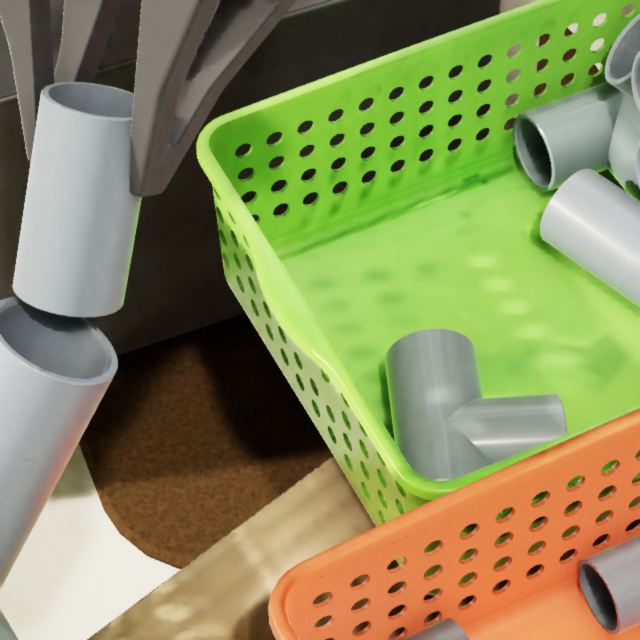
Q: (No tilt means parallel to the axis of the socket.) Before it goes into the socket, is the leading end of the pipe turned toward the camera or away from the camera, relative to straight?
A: toward
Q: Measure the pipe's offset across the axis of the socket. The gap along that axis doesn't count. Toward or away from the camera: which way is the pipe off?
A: Away from the camera
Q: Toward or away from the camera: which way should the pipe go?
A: Toward the camera
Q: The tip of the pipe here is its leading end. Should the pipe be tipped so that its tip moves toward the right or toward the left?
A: Its tip should move toward the left.
